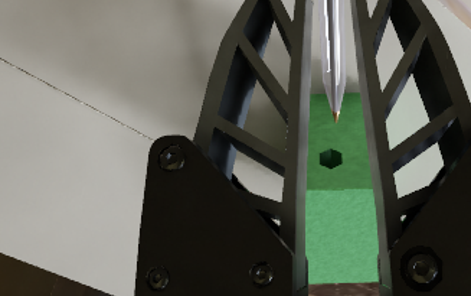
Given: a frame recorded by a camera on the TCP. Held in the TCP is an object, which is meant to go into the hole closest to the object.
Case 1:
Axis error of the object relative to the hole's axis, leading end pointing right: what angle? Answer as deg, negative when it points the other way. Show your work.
Leading end at (336, 122)
30 mm back along its center line: (333, 51)
If it were straight, that would be at (333, 50)
The difference has a component of 0.3 px left
At about 3.55 px/mm, that's 0.3 / 3.55 = 0.1 mm
Its rear end leans asin(0.1 / 30) = 0° that way
Final answer: 0
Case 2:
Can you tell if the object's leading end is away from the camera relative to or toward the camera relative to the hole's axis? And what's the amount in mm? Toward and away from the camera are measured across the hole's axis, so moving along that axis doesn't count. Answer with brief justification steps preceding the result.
Leading end at (336, 122), hole at (330, 158)
Gap along the axis ≈ 15.7 mm
Pushed straight in, it lands at (337, 154)
Its miss has a component of 4.2 px away from the camera
Scale that way ≈ 2.45 px/mm
Offset = 4.2 / 2.45 = 1.7 mm
Final answer: away, 1.7 mm
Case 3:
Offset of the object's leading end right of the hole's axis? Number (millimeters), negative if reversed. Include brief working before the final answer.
Leading end at (336, 122), hole at (330, 158)
Gap along the axis ≈ 15.7 mm
Pushed straight in, it lands at (337, 154)
Its miss has a component of 6.8 px right
Scale that way ≈ 3.01 px/mm
Offset = 6.8 / 3.01 = 2.3 mm
Final answer: 2.3
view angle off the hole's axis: 38°
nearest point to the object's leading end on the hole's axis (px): (329, 126)
